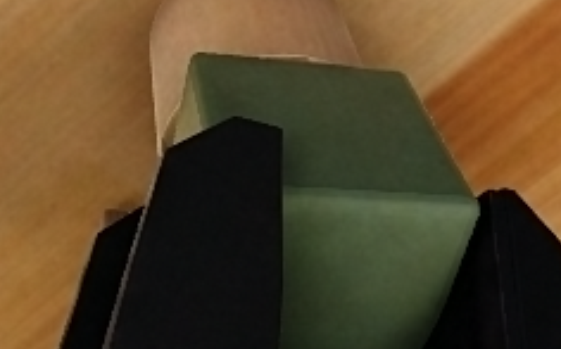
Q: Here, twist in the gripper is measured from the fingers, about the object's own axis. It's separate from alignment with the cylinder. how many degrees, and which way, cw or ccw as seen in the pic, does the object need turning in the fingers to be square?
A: 11° cw

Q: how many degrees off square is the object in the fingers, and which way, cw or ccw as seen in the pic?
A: 11° ccw

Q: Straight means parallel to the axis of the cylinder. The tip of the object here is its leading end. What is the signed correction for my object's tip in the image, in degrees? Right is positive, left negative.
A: 2°

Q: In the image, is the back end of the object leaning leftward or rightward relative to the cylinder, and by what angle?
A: Rightward, 2°

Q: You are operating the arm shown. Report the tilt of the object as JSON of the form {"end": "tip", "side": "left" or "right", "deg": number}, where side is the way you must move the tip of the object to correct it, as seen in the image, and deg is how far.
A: {"end": "tip", "side": "right", "deg": 2}
